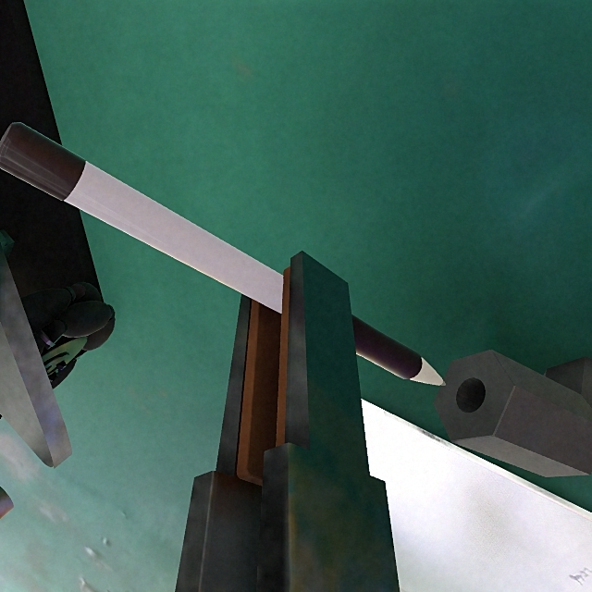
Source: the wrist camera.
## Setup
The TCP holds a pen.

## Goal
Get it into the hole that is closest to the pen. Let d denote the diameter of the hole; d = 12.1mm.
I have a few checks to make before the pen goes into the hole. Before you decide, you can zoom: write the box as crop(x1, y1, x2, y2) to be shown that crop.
crop(340, 300, 510, 470)
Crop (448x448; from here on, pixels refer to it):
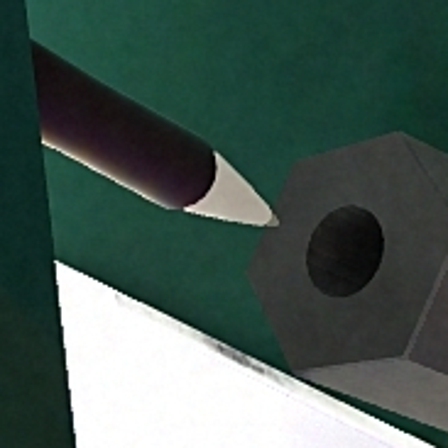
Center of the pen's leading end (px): x=276, y=223
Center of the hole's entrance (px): x=344, y=251
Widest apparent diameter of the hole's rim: 95 px
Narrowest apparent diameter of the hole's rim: 73 px
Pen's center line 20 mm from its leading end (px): x=185, y=173
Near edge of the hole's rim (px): x=379, y=266
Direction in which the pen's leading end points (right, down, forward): [0.70, 0.39, 0.60]
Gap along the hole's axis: 12.3 mm
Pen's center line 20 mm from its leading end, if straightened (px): x=156, y=171
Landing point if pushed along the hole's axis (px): x=344, y=252
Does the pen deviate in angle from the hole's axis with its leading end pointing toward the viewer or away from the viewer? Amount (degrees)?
12° away
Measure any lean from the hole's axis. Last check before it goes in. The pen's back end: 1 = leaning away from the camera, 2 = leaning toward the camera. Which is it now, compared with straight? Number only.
2
